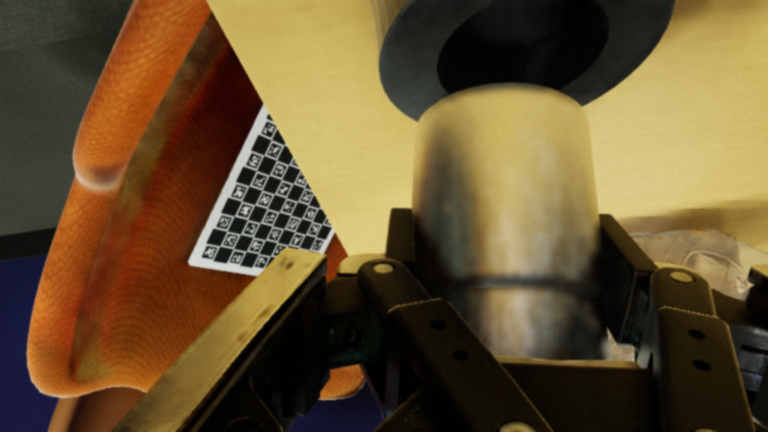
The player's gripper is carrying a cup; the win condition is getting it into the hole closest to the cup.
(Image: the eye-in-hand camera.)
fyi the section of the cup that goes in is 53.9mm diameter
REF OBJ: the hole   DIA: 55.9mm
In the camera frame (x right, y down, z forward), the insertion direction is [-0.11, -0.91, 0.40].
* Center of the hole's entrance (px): (520, 56)
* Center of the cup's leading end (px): (498, 120)
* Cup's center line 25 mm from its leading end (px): (501, 194)
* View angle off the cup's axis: 63°
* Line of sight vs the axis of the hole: 53°
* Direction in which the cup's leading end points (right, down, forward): [0.03, -0.95, 0.30]
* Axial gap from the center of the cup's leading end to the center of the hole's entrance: 22.4 mm
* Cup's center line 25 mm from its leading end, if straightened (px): (514, 190)
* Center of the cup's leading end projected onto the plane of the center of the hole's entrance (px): (485, 64)

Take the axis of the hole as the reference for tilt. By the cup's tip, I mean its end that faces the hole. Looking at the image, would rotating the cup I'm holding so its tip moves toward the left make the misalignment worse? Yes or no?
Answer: No

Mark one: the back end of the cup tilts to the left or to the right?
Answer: left

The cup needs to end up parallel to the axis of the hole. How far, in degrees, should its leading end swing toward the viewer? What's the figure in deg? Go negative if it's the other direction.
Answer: -3

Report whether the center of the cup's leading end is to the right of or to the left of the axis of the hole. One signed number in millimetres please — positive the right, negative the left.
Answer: -11.6

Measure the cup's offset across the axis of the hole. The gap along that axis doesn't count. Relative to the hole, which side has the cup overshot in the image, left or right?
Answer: Left
